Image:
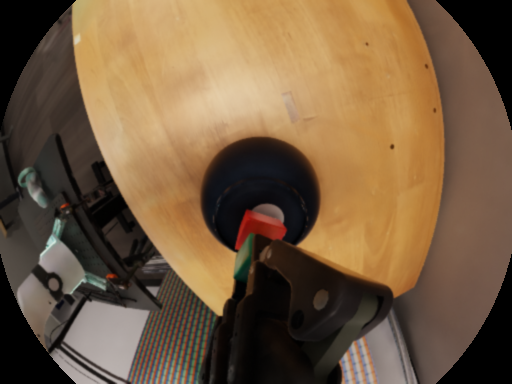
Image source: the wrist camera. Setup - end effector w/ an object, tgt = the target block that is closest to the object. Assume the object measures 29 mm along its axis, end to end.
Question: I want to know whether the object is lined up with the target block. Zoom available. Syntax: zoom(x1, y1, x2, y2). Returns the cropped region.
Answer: zoom(210, 180, 320, 290)
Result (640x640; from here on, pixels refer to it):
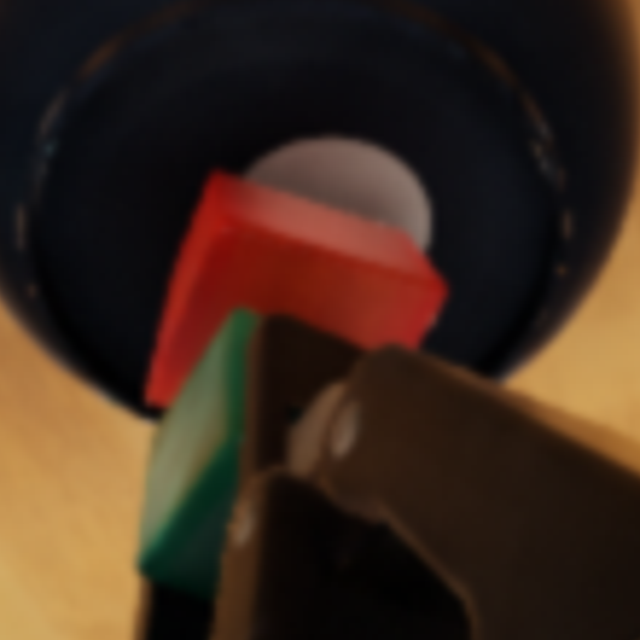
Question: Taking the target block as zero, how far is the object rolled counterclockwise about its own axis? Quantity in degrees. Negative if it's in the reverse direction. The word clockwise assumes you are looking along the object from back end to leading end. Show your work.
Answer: Across its leading end, its midline runs from [189, 371] to [350, 439]
Matched to the target block, that would run from [183, 382] to [356, 429]
So it's rolled about 9° clockwise
Final answer: -9
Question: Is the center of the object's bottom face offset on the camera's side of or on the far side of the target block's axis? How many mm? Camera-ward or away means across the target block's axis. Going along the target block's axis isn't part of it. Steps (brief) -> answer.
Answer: Leading end at [271, 407], target block at [291, 353]
Gap along the axis ≈ 15.7 mm
Pushed straight on, it lands at [273, 341]
Its miss has a component of 11.4 px towards the camera
Scale that way ≈ 4.77 px/mm
Offset = 11.4 / 4.77 = 2.4 mm
Final answer: 2.4 mm to the camera's side
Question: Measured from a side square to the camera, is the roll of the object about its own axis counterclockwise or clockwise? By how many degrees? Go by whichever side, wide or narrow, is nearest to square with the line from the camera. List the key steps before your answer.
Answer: Across its leading end, its midline runs from [189, 371] to [350, 439]
Square to the camera, that would run from [179, 409] to [364, 403]
So it's rolled about 31° clockwise
Final answer: 31° clockwise
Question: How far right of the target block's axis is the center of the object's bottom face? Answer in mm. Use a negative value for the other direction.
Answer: -2.9
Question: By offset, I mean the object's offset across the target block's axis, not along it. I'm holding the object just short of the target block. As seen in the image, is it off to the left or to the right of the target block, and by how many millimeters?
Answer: To the left, 2.9 mm
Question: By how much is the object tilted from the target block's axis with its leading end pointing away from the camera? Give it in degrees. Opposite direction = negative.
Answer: 4
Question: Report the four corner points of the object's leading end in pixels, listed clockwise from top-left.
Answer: [235, 299], [401, 372], [303, 499], [147, 436]
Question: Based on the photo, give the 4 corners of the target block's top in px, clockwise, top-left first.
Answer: [218, 220], [451, 292], [352, 462], [142, 404]
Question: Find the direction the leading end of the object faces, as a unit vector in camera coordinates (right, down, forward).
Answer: [-0.02, -0.34, 0.94]
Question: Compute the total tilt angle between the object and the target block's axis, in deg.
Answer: 5
